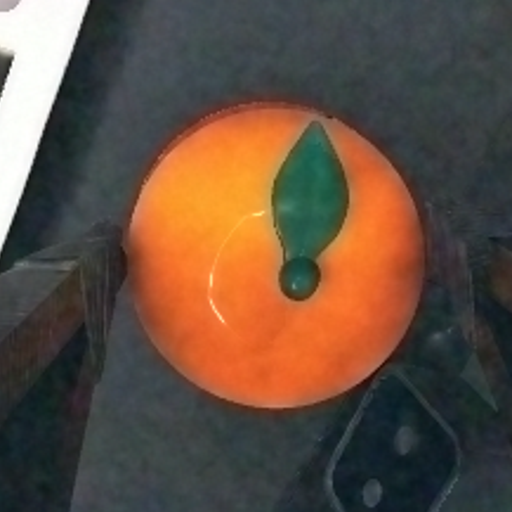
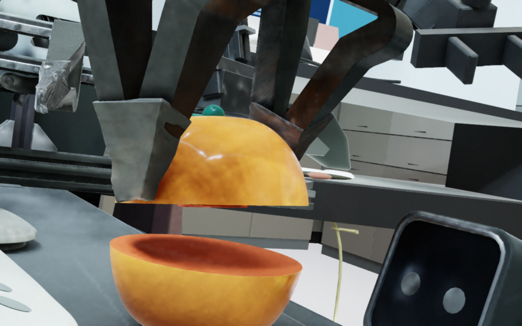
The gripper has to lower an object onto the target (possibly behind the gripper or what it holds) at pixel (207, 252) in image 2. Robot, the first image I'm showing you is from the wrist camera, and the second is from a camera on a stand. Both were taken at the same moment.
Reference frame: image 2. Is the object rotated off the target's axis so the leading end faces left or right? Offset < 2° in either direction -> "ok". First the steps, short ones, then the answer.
Leading end at (212,207)
30 mm back along its center line: (214,111)
If it were straight, that would be at (226,111)
The difference has a component of 11.5 px left
At about 3.21 px/mm, that's 11.5 / 3.21 = 3.6 mm
Its tail end leans asin(3.6 / 30) = 7° that way, so its leading end points right
Answer: right
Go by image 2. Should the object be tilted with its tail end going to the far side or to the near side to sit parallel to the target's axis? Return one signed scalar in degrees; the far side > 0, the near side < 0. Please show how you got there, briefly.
If it were straight, the object would be seen about 84° from end-on
It's seen about 89° from end-on
Its tail end leans 89 - 84 = 5° to the far side, so its leading end points to the near side
Answer: -5
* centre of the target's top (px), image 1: (269,238)
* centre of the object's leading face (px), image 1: (275,257)
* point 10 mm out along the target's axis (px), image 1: (273,252)
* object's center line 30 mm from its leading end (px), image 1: (294,287)
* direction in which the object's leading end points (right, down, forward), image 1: [-0.10, -0.10, 0.99]
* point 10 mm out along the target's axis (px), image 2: (211,221)
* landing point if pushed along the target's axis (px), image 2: (206,252)
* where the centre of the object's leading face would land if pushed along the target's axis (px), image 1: (268,237)
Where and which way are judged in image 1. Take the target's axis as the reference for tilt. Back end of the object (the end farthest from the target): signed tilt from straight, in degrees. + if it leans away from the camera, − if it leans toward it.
-8°
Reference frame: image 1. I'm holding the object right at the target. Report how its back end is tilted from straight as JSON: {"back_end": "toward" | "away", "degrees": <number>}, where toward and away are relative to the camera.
{"back_end": "toward", "degrees": 8}
